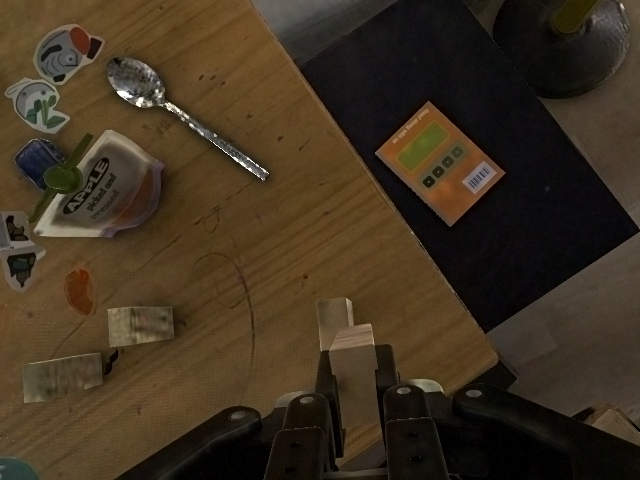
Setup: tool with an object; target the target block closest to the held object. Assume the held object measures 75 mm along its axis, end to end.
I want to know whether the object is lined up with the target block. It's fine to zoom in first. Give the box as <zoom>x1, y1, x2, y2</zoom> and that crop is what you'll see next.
<zoom>270, 270, 450, 450</zoom>
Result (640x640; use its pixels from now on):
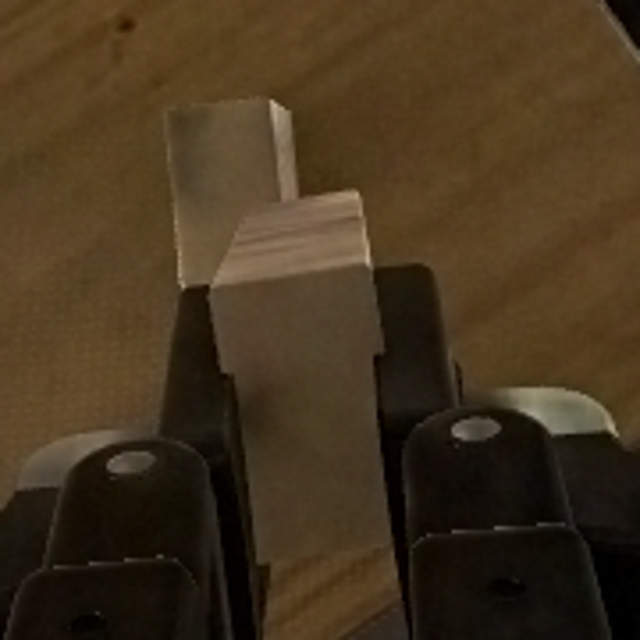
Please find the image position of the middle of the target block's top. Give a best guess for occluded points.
(225, 193)
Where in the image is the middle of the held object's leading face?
(318, 292)
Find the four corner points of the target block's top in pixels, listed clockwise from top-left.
(161, 107), (270, 95), (290, 281), (180, 291)
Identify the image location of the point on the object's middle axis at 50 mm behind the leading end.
(317, 358)
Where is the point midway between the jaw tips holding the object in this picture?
(319, 368)
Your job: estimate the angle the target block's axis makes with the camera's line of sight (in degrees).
5 degrees
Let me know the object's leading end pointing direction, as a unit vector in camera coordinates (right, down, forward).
[0.08, 0.08, 0.99]
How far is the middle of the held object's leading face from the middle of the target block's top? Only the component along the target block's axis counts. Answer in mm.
Hard to tell when looking along the axis: probably 0 to 21 mm. A side view would settle it.
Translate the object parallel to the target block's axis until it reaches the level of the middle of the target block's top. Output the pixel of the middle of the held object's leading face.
(319, 286)
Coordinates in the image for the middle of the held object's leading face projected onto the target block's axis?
(221, 196)
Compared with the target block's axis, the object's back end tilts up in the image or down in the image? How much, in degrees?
down, 2 degrees
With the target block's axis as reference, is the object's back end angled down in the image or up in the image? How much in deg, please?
down, 2 degrees
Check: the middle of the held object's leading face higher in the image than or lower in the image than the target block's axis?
lower
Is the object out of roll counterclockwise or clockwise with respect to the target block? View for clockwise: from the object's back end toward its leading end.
counterclockwise
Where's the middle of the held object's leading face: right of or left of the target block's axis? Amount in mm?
right, 13 mm
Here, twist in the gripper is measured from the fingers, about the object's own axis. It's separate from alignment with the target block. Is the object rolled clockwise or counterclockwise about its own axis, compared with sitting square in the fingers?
counterclockwise
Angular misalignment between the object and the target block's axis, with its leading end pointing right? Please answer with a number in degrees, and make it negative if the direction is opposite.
-1
